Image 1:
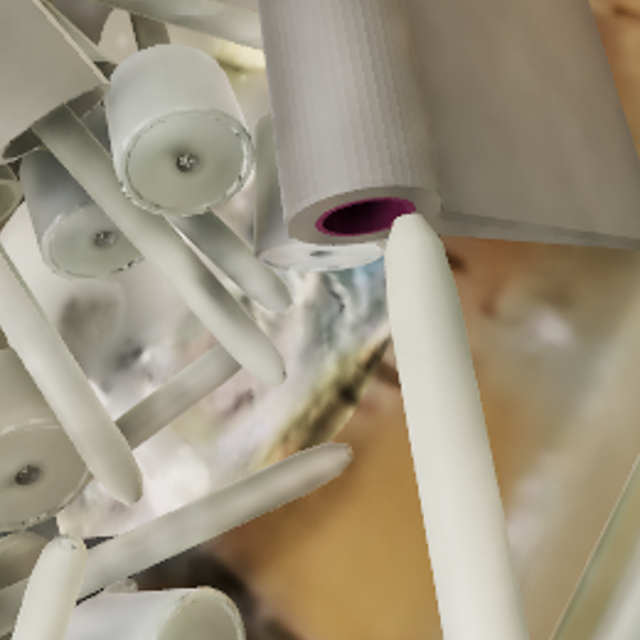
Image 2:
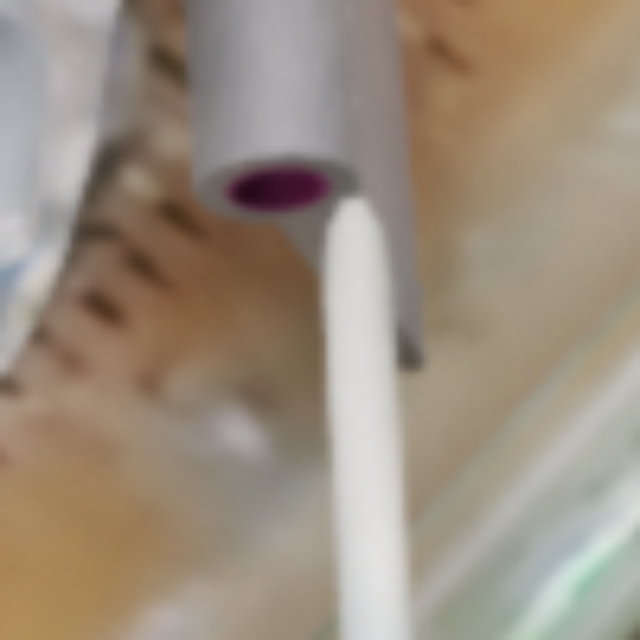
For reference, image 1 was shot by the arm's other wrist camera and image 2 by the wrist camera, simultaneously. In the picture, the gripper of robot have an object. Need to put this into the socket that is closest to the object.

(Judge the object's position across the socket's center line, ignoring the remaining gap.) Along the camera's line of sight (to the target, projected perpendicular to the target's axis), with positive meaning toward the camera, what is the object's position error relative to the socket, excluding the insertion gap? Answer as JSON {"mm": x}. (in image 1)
{"mm": 6.1}

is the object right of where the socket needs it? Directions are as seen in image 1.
yes
